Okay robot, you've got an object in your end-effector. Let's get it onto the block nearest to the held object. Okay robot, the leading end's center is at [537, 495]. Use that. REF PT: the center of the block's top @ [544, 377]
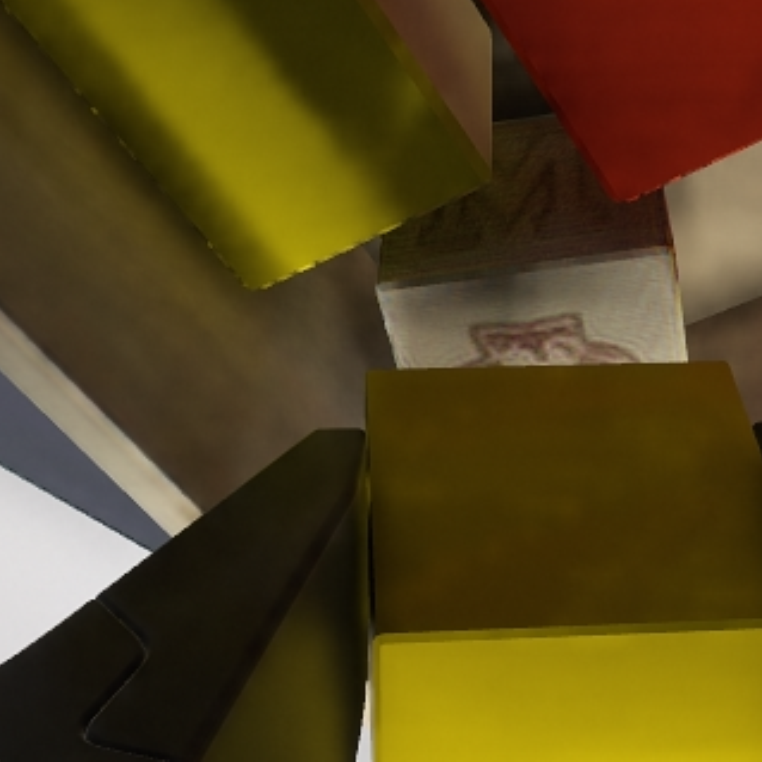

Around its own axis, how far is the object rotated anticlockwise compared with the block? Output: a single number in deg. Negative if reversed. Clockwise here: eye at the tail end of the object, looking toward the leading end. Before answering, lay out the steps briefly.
Across its leading end, its midline runs from [365, 501] to [706, 490]
Matched to the block, that would run from [369, 527] to [706, 463]
So it's rolled about 12° clockwise
Final answer: -12
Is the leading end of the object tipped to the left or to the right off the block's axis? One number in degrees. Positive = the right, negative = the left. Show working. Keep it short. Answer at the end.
Leading end at [537, 495]
20 mm back along its center line: [570, 687]
If it were straight, that would be at [544, 698]
The difference has a component of 26.4 px to the right
At about 13.65 px/mm, that's 26.4 / 13.65 = 1.9 mm
Its tail end leans asin(1.9 / 20) = 5° that way, so its leading end points to the left
Final answer: -5
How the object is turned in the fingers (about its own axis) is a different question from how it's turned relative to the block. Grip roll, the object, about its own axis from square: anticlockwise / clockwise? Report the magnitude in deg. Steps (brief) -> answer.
Across its leading end, its midline runs from [365, 501] to [706, 490]
Square in the fingers, that would run from [365, 505] to [706, 486]
So it's rolled about 2° clockwise
Final answer: Clockwise, 2 degrees
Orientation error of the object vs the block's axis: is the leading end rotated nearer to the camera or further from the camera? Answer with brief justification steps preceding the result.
Leading end at [537, 495]
20 mm back along its center line: [570, 687]
If it were straight, that would be at [544, 698]
The difference has a component of 8.6 px nearer to the camera
At about 8.14 px/mm, that's 8.6 / 8.14 = 1.1 mm
Its tail end leans asin(1.1 / 20) = 3° that way, so its leading end points further from the camera
Final answer: Further
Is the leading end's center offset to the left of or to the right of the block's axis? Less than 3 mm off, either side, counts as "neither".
neither
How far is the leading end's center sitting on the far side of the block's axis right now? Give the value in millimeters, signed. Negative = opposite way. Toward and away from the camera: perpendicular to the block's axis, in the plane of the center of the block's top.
-10.0
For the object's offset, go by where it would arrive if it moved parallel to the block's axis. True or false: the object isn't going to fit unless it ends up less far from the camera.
False
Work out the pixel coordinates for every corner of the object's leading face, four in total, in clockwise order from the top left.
[363, 366], [729, 357], [685, 606], [366, 619]
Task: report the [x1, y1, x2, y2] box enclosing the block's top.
[371, 246, 700, 490]
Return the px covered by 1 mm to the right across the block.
9.8
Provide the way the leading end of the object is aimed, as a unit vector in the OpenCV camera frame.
[-0.08, -0.58, 0.81]
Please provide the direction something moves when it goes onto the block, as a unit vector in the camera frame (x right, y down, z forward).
[0.01, -0.63, 0.78]
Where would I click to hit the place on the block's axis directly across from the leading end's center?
[552, 572]
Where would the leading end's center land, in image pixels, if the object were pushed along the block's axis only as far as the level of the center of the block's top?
[531, 303]
